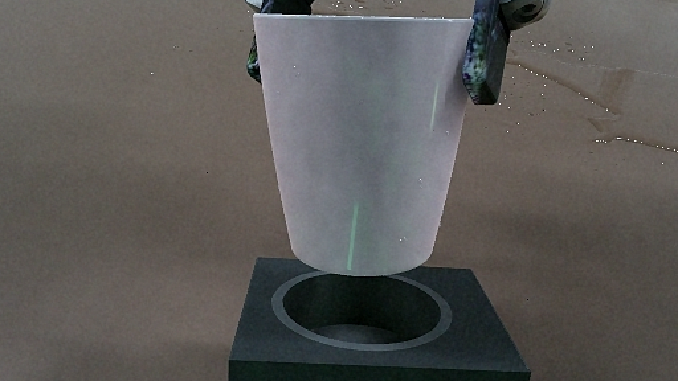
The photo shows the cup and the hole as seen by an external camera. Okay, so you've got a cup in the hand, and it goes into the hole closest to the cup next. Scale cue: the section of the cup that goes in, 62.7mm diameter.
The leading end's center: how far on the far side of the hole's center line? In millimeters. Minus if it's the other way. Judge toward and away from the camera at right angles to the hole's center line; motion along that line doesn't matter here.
-4.0

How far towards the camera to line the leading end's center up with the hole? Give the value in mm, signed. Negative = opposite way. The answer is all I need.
-4.0

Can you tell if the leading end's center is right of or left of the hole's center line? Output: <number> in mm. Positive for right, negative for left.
-2.0

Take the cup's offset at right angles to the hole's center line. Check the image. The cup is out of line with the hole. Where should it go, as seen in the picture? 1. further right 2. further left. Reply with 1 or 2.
1

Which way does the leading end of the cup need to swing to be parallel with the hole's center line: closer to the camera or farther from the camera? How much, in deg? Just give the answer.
0 degrees

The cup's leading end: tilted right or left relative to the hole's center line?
right

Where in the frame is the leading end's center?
[361, 250]

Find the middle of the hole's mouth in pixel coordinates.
[361, 304]

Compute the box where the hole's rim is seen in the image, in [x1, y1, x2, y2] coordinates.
[283, 272, 440, 344]

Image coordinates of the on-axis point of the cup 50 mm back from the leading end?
[365, 120]

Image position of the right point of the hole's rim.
[440, 311]

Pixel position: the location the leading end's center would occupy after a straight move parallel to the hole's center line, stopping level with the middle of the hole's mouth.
[356, 308]

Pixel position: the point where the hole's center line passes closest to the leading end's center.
[367, 247]
